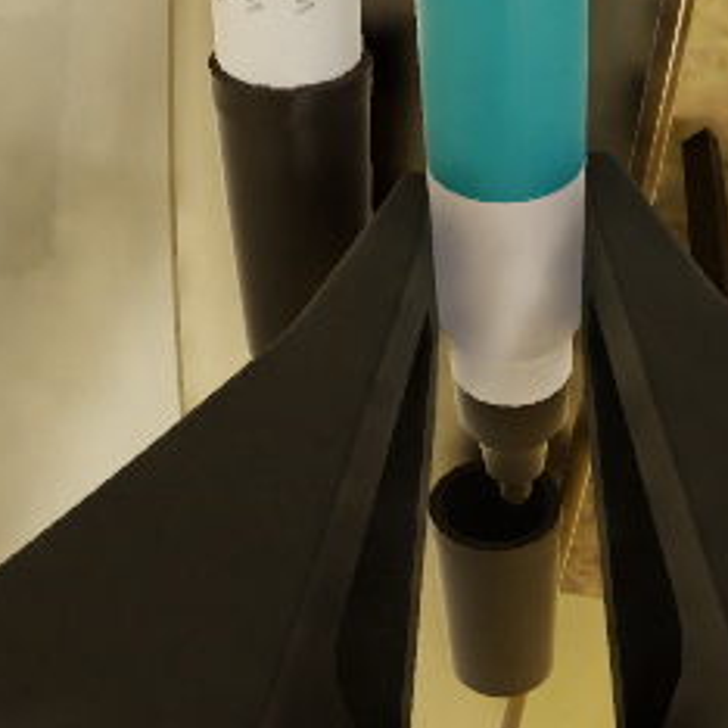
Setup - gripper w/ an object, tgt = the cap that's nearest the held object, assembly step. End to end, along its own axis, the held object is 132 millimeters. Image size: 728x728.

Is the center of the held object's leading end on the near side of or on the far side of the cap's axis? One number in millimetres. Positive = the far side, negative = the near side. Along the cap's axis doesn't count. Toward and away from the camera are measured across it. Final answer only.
-2.1
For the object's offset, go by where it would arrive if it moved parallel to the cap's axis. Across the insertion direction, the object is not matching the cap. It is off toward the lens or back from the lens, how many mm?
Toward the lens, 2.1 mm.
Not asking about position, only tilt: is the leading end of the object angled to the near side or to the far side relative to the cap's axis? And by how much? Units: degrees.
6 degrees to the far side
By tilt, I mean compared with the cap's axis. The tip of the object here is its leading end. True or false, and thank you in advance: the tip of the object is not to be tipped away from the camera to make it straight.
True
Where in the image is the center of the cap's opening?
[495, 502]
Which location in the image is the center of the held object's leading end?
[515, 499]
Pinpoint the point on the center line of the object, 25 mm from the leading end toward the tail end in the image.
[511, 374]
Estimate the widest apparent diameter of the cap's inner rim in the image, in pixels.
108
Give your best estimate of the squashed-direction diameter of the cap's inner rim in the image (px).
75
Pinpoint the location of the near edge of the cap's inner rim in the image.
[496, 542]
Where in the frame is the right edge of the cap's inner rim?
[549, 501]
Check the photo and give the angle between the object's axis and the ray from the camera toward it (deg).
37
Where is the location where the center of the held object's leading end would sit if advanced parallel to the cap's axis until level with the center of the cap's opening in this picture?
[516, 513]
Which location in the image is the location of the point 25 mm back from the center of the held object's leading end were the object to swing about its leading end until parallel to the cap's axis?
[512, 359]
